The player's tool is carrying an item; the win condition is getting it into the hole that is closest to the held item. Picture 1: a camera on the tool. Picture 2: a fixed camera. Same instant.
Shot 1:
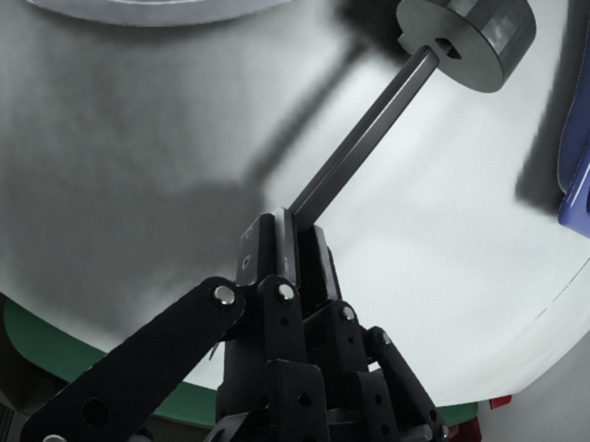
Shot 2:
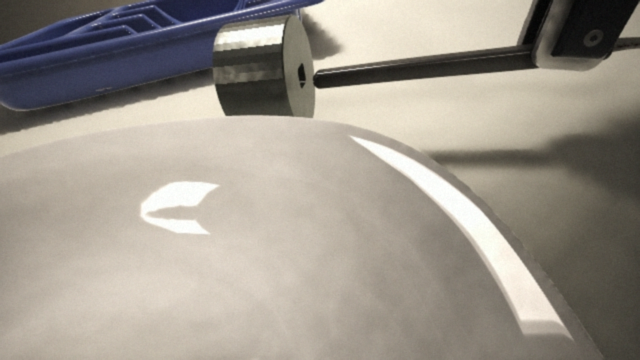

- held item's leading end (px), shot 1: (432, 51)
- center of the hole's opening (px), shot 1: (448, 48)
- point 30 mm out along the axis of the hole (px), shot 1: (405, 100)
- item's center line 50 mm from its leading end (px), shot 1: (356, 146)
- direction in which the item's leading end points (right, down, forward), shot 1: [0.58, -0.73, -0.36]
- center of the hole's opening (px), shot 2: (302, 75)
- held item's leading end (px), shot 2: (313, 79)
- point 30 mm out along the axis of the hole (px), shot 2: (366, 69)
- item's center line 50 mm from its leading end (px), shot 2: (429, 68)
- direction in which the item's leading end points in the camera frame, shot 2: [-0.97, 0.02, 0.23]
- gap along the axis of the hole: 6.4 mm
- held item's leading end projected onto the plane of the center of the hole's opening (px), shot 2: (300, 81)
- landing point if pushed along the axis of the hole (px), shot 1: (440, 41)

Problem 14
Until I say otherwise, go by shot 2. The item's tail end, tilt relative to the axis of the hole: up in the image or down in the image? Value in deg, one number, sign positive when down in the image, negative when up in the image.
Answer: 0

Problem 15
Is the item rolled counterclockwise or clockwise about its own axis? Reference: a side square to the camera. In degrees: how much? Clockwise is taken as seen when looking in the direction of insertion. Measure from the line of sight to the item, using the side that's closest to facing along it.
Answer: counterclockwise, 14°

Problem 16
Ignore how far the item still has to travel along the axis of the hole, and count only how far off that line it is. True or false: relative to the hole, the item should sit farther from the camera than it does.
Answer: True

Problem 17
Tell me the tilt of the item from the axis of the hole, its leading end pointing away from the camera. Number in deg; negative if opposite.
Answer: -1

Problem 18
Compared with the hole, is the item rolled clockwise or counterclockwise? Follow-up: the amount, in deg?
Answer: clockwise, 6°

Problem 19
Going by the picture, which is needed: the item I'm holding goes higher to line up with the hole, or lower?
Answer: higher
